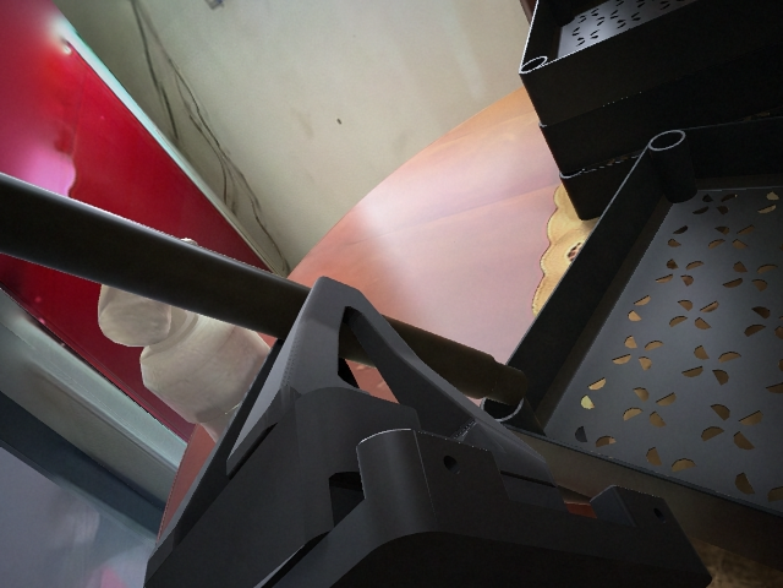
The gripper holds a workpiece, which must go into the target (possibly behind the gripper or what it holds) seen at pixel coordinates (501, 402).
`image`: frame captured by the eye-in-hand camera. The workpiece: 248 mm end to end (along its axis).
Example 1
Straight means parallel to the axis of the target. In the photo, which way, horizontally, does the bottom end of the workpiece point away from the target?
Right
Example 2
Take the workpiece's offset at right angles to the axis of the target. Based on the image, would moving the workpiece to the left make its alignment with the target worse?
No
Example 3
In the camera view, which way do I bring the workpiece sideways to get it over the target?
To the left
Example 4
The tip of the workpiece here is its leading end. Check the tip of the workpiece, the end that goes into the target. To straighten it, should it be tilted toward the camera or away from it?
Toward the camera
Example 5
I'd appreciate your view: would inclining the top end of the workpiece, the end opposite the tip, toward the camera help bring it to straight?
No
